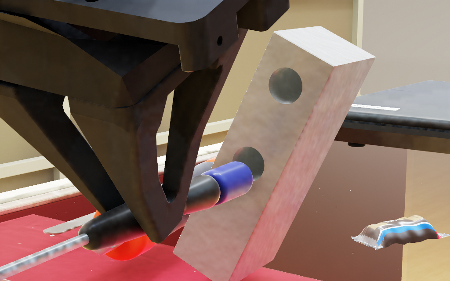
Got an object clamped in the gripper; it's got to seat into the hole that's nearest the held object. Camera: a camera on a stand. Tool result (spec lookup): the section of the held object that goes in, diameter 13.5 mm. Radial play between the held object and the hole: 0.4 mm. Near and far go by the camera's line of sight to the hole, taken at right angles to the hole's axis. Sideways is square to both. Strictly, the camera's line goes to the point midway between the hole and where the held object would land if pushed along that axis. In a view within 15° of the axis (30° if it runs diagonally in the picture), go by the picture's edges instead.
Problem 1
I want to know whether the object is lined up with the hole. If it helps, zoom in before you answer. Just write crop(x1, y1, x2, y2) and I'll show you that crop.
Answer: crop(160, 100, 300, 240)
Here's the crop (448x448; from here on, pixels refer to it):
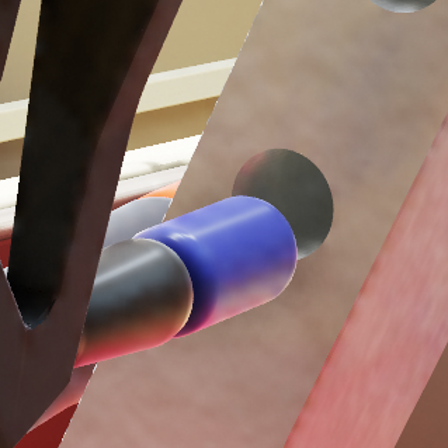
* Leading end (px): x=253, y=247
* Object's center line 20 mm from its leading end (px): x=174, y=279
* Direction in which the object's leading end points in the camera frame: [0.48, -0.15, 0.86]
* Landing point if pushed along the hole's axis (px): x=298, y=229
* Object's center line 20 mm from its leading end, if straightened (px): x=176, y=279
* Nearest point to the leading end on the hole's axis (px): x=236, y=222
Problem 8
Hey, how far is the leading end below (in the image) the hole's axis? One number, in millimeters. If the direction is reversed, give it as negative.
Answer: 3.6
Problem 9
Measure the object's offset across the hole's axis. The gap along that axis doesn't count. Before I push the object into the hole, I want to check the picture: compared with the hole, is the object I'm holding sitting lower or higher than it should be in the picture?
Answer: lower
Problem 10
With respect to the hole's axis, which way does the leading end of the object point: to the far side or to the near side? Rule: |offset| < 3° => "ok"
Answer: ok
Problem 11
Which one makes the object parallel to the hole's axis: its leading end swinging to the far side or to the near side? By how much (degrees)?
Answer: 1° to the far side
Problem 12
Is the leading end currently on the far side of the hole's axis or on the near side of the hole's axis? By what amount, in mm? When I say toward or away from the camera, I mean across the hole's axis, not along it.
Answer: 0.9 mm to the near side
